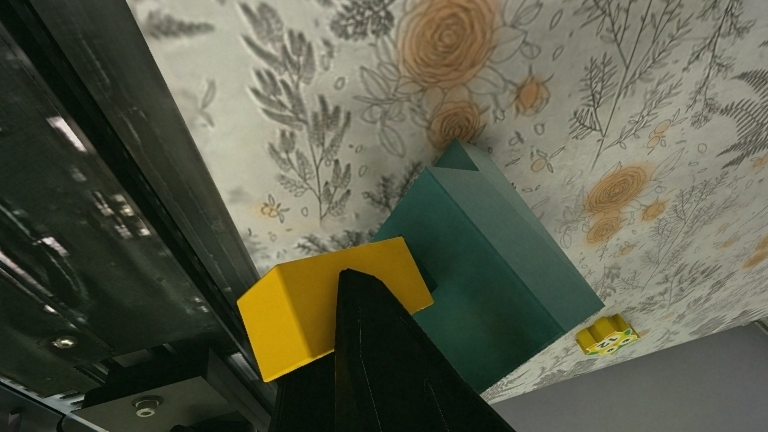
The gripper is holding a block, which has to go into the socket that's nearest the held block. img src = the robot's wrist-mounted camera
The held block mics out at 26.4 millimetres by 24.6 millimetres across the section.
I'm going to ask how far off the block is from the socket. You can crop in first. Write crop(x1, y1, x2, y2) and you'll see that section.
crop(210, 100, 530, 420)
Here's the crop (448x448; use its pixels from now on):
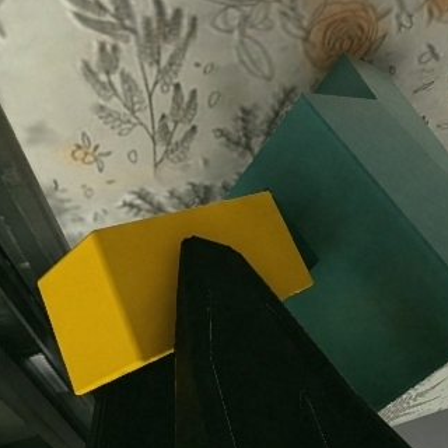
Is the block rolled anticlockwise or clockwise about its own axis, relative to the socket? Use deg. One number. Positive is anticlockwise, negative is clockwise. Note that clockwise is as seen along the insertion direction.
-15
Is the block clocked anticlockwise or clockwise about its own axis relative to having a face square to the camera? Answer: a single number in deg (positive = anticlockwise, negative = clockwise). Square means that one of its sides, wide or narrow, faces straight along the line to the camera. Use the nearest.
8
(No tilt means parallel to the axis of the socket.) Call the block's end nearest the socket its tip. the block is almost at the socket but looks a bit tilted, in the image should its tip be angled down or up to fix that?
its tip should be angled down.
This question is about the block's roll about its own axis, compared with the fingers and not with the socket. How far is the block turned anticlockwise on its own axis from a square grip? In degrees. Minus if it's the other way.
-3
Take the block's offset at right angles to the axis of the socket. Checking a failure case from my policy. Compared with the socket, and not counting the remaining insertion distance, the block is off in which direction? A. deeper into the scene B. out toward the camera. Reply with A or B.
B
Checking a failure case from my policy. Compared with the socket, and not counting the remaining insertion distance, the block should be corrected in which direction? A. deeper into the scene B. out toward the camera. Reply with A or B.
A
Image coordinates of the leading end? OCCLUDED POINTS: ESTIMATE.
(258, 255)
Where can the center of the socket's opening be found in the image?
(265, 252)
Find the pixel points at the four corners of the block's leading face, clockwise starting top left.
(209, 232), (270, 189), (316, 283), (246, 317)
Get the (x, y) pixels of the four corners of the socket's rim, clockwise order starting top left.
(267, 186), (319, 260), (264, 318), (220, 246)
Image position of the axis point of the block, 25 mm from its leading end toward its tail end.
(184, 282)
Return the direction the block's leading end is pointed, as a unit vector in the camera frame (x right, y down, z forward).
[0.67, -0.10, 0.73]
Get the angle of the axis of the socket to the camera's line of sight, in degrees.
43 degrees
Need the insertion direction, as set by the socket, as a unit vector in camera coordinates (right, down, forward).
[0.70, -0.03, 0.71]
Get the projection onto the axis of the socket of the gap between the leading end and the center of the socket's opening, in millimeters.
13.3 mm
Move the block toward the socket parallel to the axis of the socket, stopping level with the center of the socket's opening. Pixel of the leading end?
(291, 248)
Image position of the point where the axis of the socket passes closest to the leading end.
(232, 260)
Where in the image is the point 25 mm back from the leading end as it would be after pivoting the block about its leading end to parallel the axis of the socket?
(181, 273)
